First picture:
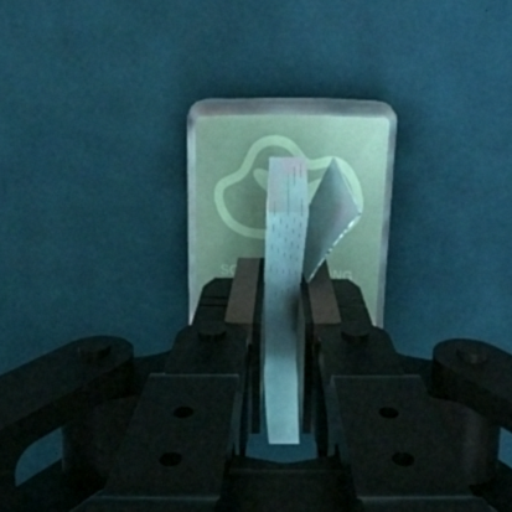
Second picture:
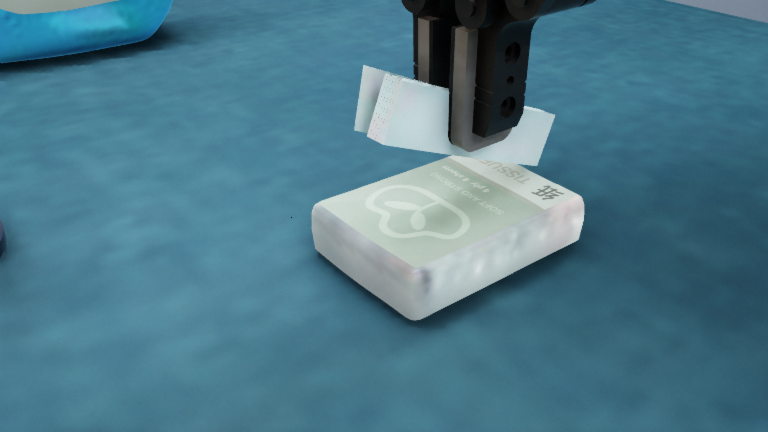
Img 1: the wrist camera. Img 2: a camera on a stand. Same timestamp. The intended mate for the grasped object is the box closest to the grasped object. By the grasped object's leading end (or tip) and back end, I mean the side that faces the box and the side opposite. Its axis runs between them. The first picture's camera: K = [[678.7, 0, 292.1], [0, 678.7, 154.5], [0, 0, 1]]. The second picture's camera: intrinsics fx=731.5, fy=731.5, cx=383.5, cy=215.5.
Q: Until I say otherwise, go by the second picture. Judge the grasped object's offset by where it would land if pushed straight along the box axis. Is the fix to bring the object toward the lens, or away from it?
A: Toward the lens, 2 mm.

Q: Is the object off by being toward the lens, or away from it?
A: Away from the lens, 2 mm.

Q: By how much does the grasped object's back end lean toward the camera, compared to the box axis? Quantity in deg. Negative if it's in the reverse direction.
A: -16

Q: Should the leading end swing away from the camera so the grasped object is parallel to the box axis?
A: yes
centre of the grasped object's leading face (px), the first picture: [290, 282]
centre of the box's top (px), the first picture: [289, 251]
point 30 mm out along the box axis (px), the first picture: [289, 298]
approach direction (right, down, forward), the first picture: [-0.01, -0.21, 0.98]
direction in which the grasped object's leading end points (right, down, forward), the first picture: [-0.02, -0.56, 0.83]
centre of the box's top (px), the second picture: [450, 196]
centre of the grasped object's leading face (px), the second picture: [457, 151]
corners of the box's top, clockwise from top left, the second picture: [315, 201], [477, 143], [582, 191], [414, 268]
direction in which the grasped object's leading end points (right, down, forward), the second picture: [-0.28, 0.93, 0.25]
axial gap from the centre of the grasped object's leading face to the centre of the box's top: 16 mm
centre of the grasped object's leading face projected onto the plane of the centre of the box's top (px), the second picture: [455, 194]
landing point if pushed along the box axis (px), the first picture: [290, 260]
